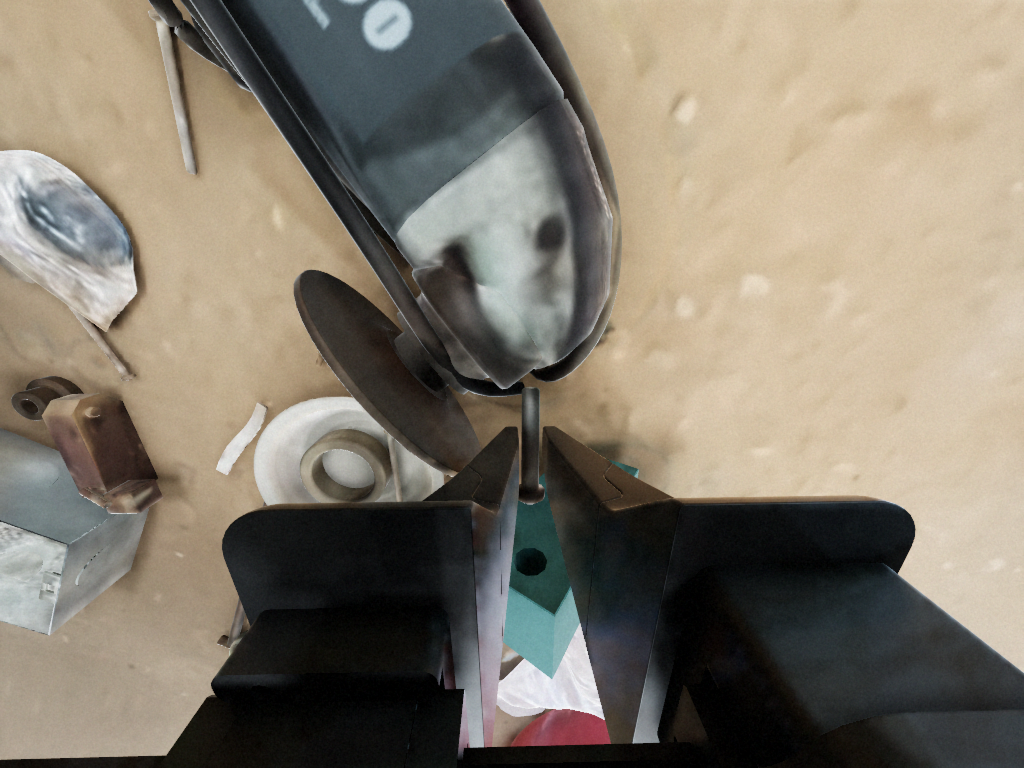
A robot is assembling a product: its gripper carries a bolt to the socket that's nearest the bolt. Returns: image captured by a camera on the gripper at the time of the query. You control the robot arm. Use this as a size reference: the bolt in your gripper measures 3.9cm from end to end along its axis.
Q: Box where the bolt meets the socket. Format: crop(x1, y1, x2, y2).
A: crop(400, 390, 680, 670)
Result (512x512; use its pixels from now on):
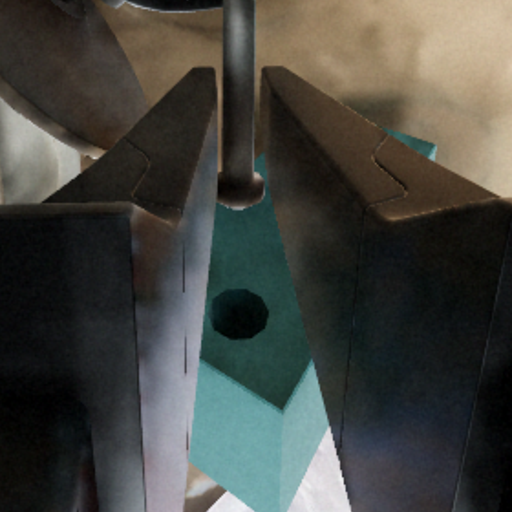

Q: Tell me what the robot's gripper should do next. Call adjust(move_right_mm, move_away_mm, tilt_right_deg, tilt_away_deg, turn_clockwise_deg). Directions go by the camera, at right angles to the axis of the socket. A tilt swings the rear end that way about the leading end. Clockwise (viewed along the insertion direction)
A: adjust(0.3, 3.8, 0, -12, 0)
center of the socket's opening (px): (238, 313)
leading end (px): (237, 201)
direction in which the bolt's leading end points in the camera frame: [0.00, 0.99, 0.14]
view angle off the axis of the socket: 42°

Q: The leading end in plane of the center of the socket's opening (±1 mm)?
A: no
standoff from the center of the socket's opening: 0.032 m
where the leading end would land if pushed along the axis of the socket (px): (236, 328)
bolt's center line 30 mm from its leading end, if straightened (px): (238, 57)
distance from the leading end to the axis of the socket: 0.004 m
